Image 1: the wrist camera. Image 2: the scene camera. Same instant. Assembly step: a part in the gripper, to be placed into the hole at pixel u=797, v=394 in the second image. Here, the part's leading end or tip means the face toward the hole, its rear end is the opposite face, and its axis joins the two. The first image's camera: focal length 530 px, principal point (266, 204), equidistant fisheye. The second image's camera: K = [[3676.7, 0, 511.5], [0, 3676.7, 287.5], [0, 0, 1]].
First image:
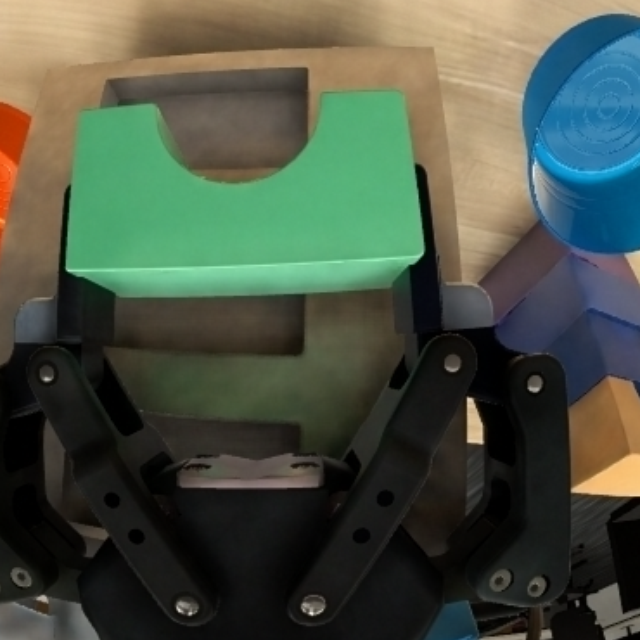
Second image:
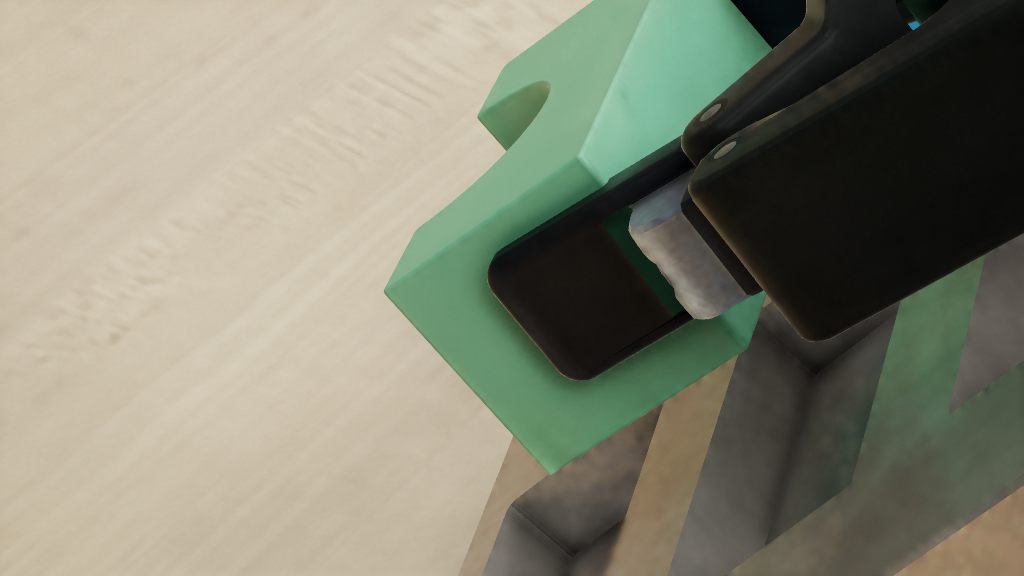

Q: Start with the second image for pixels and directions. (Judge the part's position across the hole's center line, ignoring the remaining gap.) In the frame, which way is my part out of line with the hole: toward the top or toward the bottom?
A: top
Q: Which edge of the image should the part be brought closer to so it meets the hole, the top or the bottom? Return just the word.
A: bottom
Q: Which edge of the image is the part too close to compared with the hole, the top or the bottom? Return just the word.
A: top
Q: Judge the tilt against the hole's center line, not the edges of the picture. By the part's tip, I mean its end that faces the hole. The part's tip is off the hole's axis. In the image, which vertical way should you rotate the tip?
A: Up
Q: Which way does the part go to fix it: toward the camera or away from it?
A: Toward the camera, 27.7 mm.
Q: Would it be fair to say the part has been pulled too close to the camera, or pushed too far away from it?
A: pushed
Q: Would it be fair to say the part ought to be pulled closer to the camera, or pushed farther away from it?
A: pulled
